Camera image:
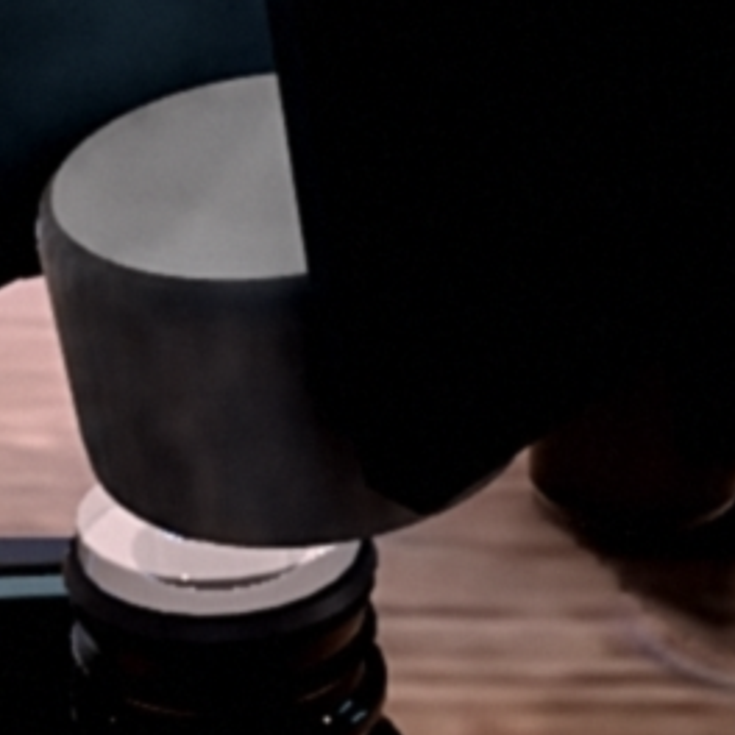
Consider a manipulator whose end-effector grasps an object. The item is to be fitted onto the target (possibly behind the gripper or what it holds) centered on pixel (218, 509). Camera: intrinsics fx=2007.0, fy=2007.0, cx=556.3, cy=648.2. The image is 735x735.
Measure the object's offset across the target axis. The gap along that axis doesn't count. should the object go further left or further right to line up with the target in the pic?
further left

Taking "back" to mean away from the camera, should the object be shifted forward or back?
forward

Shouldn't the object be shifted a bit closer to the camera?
Yes

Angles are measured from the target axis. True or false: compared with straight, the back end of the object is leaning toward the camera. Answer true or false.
true

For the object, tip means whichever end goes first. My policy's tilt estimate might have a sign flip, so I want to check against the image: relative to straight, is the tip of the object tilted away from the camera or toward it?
The tip is tilted away from the camera.

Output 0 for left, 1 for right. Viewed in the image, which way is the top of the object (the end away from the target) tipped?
0

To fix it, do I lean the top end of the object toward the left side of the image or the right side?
Right side
